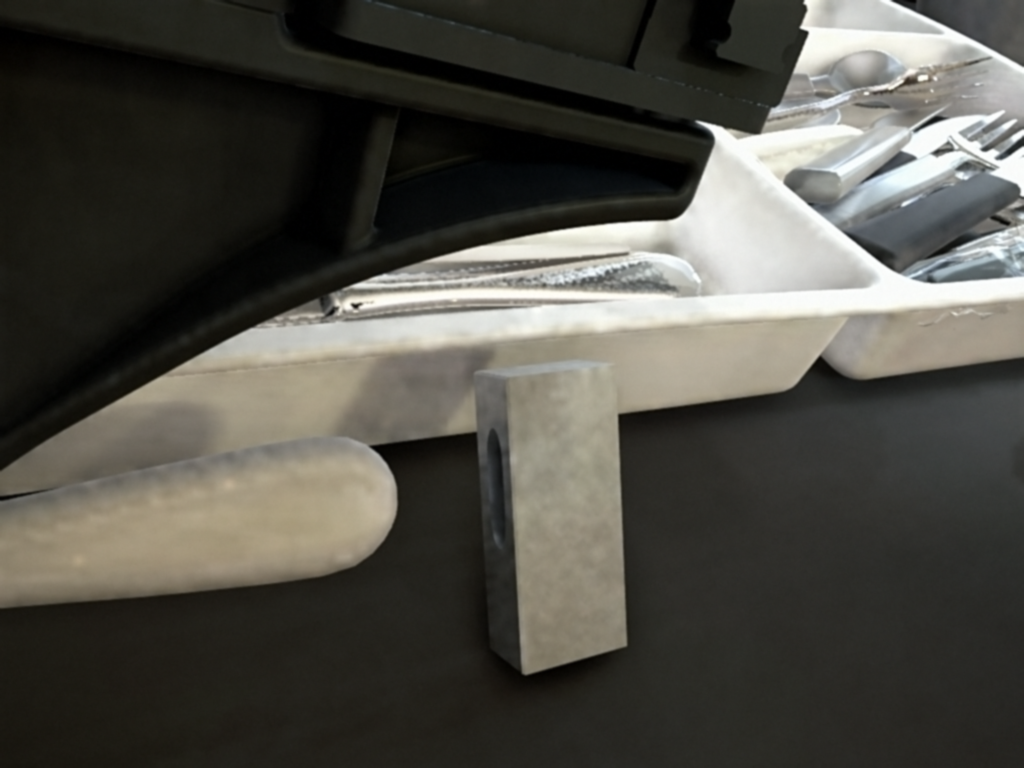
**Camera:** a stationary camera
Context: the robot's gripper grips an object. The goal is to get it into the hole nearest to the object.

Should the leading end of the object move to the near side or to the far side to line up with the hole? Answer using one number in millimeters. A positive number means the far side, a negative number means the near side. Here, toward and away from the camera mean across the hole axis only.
11

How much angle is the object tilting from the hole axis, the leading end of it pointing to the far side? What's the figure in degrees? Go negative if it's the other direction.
1.7

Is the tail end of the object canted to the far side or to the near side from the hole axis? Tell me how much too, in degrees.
Near side, 1.7°

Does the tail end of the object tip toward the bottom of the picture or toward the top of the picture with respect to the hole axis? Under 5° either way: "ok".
ok

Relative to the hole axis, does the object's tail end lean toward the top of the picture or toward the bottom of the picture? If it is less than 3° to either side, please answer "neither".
neither

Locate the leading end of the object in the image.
x=396, y=494

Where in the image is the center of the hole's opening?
x=496, y=488

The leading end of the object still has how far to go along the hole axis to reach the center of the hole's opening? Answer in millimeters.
22 mm

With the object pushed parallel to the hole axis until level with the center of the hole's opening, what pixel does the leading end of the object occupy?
x=520, y=473

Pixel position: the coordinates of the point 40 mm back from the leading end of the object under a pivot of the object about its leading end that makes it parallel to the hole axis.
x=118, y=542
